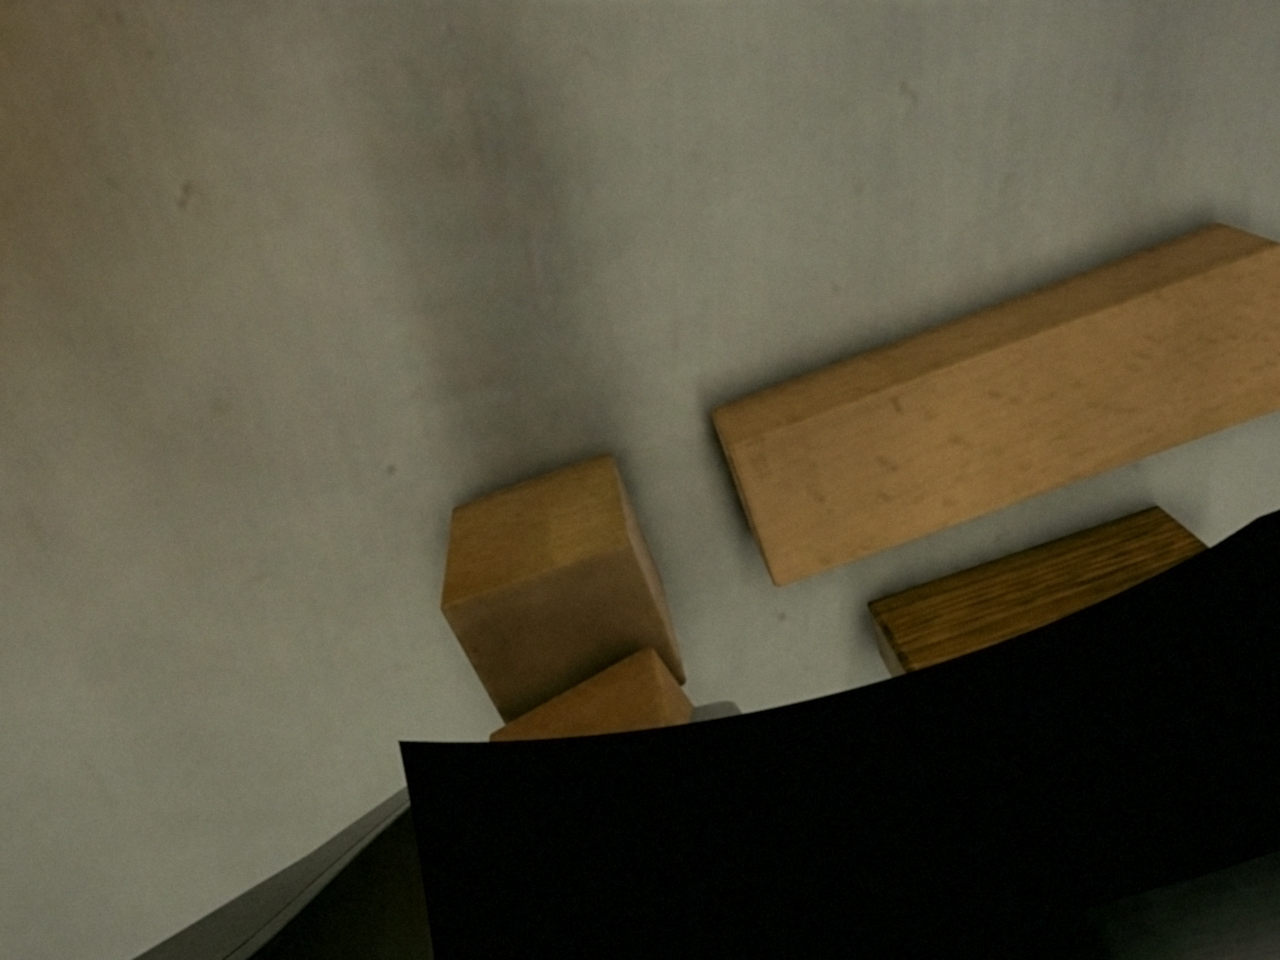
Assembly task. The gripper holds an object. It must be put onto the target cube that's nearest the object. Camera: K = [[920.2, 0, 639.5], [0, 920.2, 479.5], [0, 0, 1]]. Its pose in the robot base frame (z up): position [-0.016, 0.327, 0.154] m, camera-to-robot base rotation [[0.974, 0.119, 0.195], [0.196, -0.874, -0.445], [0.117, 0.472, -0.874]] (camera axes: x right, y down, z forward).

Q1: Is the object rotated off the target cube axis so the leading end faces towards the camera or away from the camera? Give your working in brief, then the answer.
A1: If it were straight, the object would be seen about 45° from end-on
It's seen about 41° from end-on
Its back end leans 45 - 41 = 4° towards the camera, so its leading end points away from the camera
Final answer: away
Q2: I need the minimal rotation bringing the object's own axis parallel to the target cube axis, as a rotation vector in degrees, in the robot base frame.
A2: [4, 1, 0]
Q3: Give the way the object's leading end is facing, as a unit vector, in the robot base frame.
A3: [0.02, -0.07, -1.00]
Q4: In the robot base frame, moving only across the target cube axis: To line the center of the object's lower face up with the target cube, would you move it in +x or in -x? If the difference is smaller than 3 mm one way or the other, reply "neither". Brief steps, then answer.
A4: Move right ≈ -5.7 mm, along [0.97, 0.25, 0.00]
Move away from the camera ≈ -19.1 mm, along [0.25, -0.97, 0.00]
x: -5.7 × 0.97 + -19.1 × 0.25 = -10.3 mm
Final answer: -x
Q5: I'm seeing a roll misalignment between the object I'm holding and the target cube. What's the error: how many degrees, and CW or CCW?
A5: 11° CCW
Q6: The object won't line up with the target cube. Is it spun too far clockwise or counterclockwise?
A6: It's spun 11° too far counterclockwise.
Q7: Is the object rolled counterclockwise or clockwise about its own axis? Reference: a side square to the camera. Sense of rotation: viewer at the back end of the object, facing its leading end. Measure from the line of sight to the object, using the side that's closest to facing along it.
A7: counterclockwise
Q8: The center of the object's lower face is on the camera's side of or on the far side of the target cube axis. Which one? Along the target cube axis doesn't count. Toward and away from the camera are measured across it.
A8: far side
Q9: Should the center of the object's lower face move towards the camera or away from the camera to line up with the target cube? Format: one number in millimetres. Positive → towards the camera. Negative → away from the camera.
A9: 19.1
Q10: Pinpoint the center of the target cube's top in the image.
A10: x=568, y=649
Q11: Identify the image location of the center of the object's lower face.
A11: x=616, y=750
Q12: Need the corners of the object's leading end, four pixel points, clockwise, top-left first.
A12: x=486, y=732, x=650, y=642, x=738, y=766, x=585, y=847
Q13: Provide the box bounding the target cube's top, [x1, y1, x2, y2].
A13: [436, 540, 690, 746]
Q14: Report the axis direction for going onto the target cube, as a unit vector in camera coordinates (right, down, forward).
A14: [-0.12, -0.47, 0.87]
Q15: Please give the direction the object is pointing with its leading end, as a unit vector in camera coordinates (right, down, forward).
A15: [-0.11, -0.40, 0.91]
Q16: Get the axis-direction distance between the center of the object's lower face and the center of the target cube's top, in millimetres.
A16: 3.0
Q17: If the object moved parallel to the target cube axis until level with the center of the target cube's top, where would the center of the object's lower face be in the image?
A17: x=614, y=736
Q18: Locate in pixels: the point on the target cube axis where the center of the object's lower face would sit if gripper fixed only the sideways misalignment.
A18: x=569, y=662
